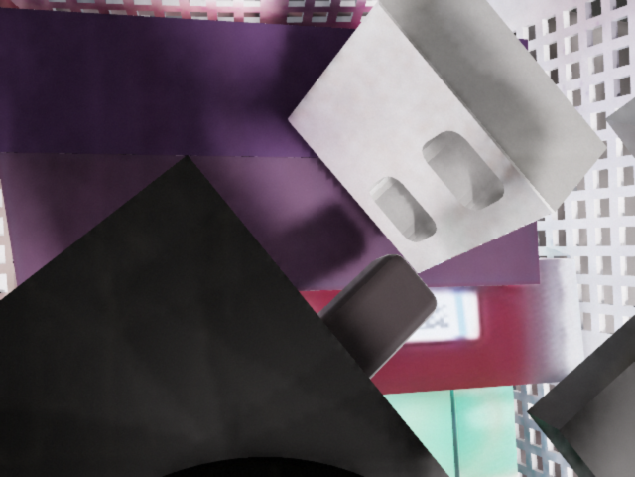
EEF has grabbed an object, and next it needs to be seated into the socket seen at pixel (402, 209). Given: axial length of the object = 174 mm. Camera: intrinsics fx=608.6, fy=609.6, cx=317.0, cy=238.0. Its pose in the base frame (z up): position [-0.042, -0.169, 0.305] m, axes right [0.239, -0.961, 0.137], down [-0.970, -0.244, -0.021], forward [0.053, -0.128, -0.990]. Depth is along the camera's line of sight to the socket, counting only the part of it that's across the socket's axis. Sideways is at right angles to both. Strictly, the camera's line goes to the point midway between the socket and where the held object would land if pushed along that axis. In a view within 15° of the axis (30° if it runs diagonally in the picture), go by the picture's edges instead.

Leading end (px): [410, 278]
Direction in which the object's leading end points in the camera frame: [0.68, -0.57, 0.46]
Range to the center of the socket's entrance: 19.9 cm
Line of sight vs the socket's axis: 53.1°
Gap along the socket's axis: 12.8 mm
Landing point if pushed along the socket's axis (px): [432, 254]
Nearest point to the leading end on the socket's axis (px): [378, 232]
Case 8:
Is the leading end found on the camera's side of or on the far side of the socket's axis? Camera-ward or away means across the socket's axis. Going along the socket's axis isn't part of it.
Far side
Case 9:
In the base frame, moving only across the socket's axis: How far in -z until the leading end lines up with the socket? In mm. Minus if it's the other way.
-2.2
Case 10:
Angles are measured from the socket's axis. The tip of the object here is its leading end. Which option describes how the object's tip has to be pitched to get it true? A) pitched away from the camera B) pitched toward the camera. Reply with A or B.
A
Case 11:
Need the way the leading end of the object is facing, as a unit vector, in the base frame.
[0.74, -0.57, -0.35]
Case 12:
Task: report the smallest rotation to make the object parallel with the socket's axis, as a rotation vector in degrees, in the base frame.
[2, 1, 1]
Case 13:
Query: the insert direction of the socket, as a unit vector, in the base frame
[0.75, -0.55, -0.38]
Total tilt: 2.5°
